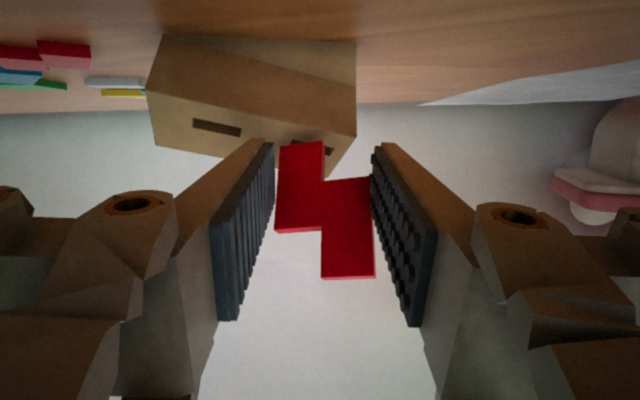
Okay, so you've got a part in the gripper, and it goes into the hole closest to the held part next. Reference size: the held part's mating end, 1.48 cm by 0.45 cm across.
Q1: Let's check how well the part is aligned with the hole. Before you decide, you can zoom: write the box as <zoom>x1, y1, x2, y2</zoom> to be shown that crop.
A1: <zoom>160, 90, 440, 370</zoom>
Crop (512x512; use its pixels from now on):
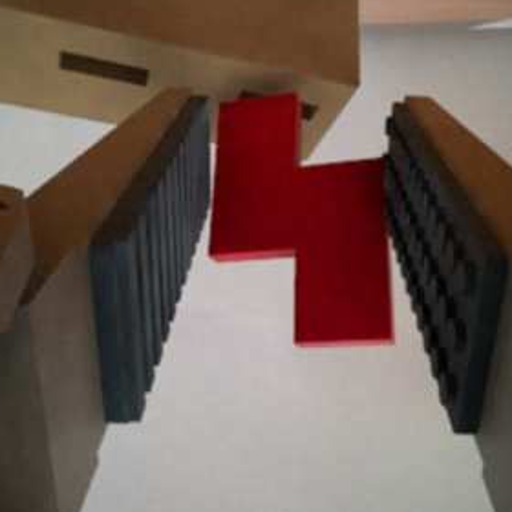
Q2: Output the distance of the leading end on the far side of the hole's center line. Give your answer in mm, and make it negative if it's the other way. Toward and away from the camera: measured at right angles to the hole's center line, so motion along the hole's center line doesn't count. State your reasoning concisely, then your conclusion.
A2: Leading end at (260, 103), hole at (277, 105)
Gap along the axis ≈ 3.7 mm
Pushed straight in, it lands at (261, 87)
Its miss has a component of 17.7 px closer to the camera
Scale that way ≈ 3.04 px/mm
Offset = 17.7 / 3.04 = 5.8 mm
=> -5.8
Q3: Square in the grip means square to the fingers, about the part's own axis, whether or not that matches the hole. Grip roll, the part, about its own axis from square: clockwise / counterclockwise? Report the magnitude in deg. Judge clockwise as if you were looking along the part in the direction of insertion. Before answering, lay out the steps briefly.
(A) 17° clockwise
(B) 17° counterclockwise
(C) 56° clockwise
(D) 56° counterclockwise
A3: Across its leading end, its midline runs from (223, 108) to (299, 98)
Square in the fingers, that would run from (220, 102) to (300, 104)
So it's rolled about 17° counterclockwise
=> B
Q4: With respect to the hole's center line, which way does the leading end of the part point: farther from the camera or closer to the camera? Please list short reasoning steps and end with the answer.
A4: Leading end at (260, 103)
30 mm back along its center line: (253, 257)
If it were straight, that would be at (250, 255)
The difference has a component of 2.1 px farther from the camera
At about 2.14 px/mm, that's 2.1 / 2.14 = 1.0 mm
Its back end leans asin(1.0 / 30) = 2° that way, so its leading end points closer to the camera
=> Closer
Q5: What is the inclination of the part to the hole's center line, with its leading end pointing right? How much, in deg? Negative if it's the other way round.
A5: -1
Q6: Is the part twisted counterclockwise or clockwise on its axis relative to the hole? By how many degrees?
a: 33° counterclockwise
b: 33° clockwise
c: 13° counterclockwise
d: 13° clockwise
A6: a
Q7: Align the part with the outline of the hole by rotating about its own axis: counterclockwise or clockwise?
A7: Clockwise
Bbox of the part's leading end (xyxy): [218, 91, 302, 114]
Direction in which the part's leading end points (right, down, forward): [0.02, -0.91, 0.41]
